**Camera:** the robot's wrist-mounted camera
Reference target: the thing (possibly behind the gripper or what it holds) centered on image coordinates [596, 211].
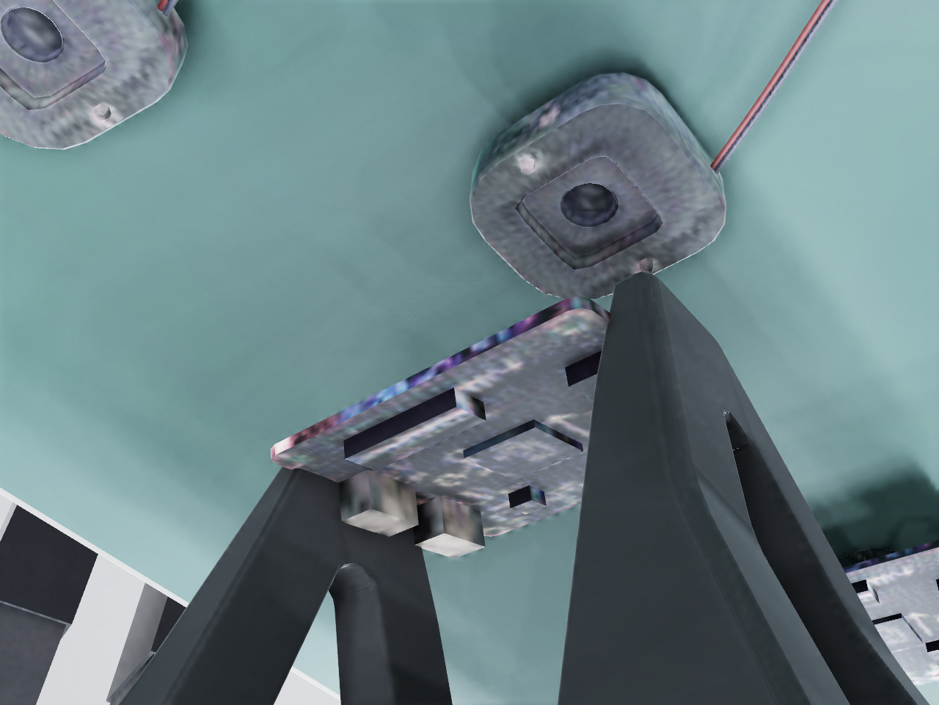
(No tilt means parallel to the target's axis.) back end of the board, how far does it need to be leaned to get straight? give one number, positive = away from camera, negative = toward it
-14°
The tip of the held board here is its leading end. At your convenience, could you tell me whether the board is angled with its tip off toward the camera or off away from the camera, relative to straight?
Toward
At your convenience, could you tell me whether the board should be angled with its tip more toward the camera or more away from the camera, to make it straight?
Away
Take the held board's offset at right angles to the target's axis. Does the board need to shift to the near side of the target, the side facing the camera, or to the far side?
near
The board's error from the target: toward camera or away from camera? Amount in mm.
Away from camera, 10.4 mm.
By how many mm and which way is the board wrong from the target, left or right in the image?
7.2 mm left
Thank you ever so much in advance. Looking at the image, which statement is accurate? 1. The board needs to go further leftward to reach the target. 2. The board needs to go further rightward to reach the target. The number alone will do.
2
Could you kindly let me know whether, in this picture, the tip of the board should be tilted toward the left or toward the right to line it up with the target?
The tip should be tilted toward the right.
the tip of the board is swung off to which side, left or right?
left
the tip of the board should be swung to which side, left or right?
right
